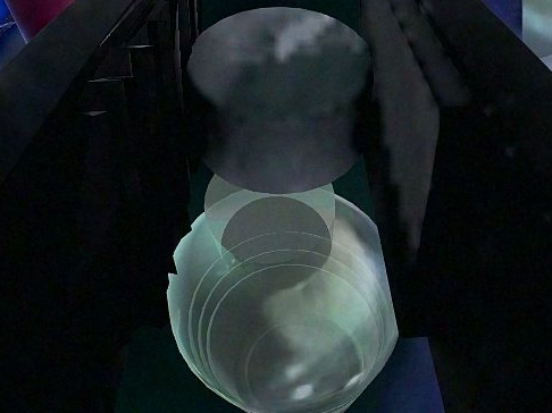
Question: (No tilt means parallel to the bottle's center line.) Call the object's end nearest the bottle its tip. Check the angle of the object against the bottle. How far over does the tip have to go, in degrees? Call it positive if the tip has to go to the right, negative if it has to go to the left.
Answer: +3°
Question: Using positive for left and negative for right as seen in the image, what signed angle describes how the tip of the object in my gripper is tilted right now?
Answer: 3°
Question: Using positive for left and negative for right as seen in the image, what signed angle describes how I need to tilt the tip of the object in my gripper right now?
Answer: -3°
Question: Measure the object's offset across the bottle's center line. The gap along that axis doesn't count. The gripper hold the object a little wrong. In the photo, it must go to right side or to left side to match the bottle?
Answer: Left side
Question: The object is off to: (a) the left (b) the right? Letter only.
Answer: b
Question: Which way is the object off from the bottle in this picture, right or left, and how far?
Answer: Right, 2.9 mm
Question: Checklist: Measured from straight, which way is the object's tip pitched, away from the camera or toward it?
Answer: The tip is pitched 13° toward the camera.
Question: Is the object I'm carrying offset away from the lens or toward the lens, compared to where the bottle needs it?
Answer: It's offset away from the lens.
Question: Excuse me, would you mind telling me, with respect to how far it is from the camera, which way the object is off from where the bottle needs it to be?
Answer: Too far from the camera
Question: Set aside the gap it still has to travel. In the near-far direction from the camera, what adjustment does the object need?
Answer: Move it nearer the camera.
